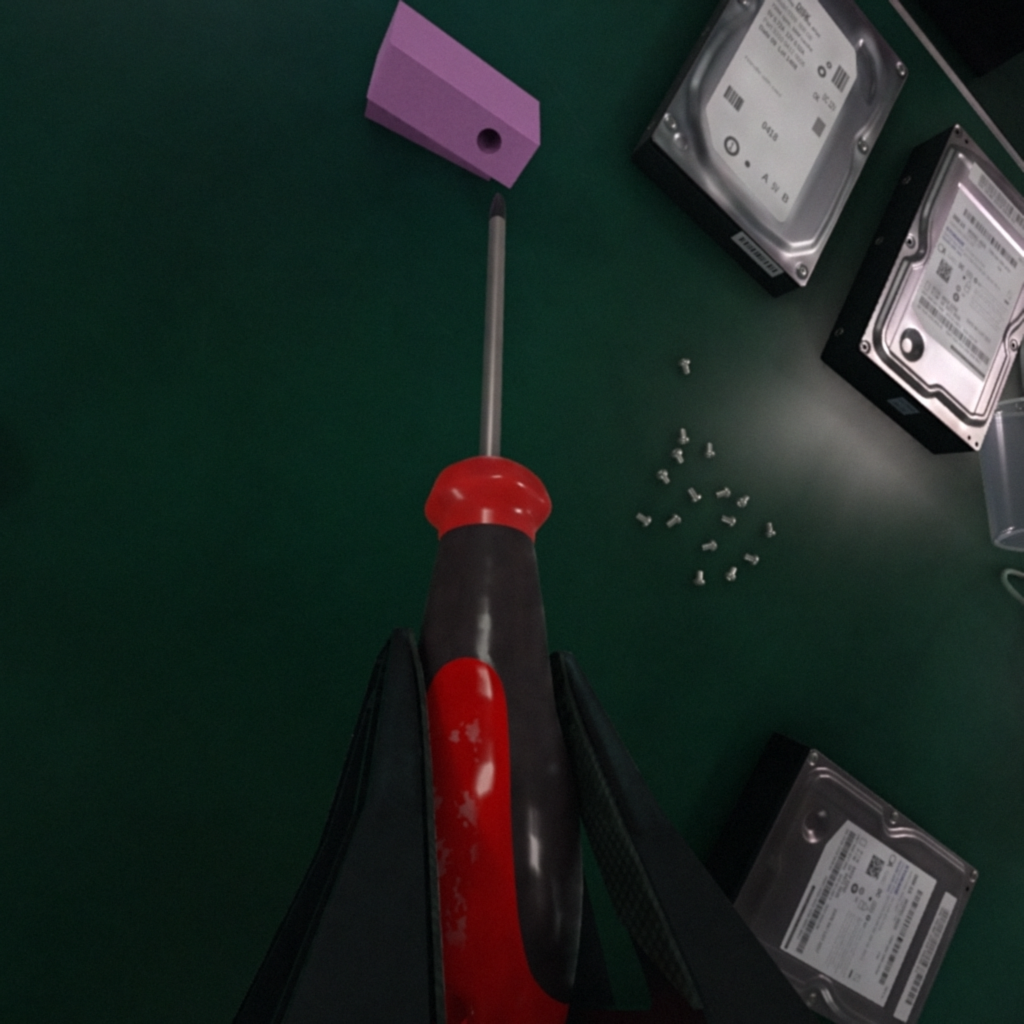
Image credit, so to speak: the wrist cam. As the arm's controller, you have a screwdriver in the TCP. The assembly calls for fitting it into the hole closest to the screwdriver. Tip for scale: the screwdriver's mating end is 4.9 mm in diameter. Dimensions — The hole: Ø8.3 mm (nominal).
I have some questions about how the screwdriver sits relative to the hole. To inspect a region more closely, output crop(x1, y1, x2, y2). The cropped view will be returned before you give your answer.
crop(400, 70, 580, 250)
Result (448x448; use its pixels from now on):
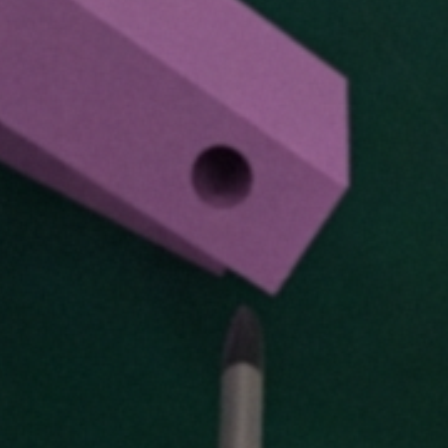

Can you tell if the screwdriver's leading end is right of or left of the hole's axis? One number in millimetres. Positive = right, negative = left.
4

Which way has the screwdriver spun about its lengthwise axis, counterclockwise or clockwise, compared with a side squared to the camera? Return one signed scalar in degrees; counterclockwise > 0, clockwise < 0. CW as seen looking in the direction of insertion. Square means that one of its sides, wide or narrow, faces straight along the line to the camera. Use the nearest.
-29.5

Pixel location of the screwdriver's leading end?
(244, 309)

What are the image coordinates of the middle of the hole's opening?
(221, 177)

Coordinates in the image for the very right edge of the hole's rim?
(253, 180)

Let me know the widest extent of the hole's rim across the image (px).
65 px

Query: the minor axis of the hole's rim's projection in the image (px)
61 px

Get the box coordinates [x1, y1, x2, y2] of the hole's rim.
[190, 145, 252, 209]

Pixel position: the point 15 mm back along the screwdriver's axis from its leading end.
(241, 386)

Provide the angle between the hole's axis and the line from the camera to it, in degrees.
28.4°

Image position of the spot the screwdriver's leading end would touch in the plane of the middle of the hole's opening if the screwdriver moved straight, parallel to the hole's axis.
(250, 181)

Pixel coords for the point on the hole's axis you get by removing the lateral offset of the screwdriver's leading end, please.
(214, 306)
